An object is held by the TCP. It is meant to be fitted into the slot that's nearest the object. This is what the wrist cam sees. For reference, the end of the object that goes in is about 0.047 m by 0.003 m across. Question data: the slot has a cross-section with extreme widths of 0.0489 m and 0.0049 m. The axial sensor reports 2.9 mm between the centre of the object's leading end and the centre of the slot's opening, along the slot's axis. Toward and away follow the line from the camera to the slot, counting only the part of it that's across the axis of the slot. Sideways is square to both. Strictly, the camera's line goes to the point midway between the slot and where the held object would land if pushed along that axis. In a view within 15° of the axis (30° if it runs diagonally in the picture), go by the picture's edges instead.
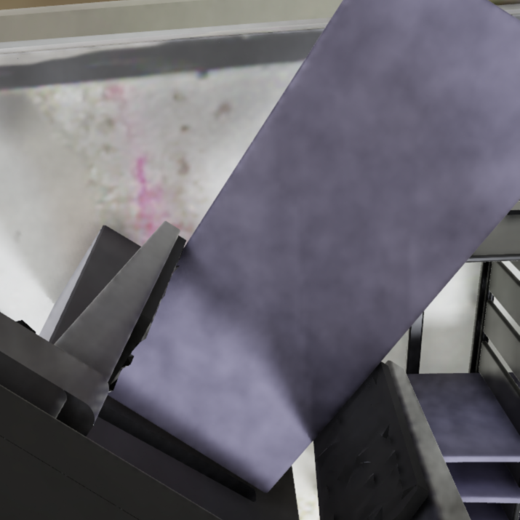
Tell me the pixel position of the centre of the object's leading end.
(181, 438)
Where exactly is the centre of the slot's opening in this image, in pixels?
(168, 447)
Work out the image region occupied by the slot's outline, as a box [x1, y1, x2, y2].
[74, 391, 256, 504]
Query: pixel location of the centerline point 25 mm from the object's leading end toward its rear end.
(239, 361)
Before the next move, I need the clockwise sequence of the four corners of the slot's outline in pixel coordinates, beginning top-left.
(78, 391), (255, 489), (256, 504), (74, 403)
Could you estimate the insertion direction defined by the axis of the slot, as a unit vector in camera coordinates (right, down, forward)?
[-0.51, 0.76, 0.40]
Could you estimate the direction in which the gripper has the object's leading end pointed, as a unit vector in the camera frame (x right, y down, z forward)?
[-0.49, 0.78, 0.40]
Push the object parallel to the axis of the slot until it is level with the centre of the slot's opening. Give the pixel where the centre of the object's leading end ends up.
(174, 447)
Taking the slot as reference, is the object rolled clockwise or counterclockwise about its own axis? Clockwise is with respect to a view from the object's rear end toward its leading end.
clockwise
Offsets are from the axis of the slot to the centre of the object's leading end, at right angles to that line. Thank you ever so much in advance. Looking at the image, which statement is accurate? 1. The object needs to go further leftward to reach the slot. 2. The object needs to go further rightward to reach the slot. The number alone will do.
1
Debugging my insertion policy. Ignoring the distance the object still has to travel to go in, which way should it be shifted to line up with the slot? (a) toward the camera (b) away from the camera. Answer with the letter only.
a
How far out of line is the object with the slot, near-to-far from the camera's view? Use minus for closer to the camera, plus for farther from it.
+2.0 mm
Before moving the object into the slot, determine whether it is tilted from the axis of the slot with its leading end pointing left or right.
right
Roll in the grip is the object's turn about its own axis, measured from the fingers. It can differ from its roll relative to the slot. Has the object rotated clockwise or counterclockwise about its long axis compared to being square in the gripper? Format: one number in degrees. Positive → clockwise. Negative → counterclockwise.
+1
